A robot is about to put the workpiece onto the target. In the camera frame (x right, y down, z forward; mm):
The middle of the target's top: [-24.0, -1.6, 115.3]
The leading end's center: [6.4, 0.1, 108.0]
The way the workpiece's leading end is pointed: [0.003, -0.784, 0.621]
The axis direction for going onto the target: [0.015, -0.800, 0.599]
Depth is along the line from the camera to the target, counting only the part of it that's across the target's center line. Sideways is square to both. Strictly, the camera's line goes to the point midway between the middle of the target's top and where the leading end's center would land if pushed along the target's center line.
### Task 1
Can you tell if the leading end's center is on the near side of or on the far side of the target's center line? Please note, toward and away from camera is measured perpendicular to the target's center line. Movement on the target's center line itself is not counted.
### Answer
Near side
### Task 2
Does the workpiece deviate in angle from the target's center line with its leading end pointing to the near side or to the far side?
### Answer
Far side
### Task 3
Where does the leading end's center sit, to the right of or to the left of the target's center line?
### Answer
Right
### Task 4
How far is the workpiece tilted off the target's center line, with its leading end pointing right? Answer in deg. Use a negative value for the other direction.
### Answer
-0.5
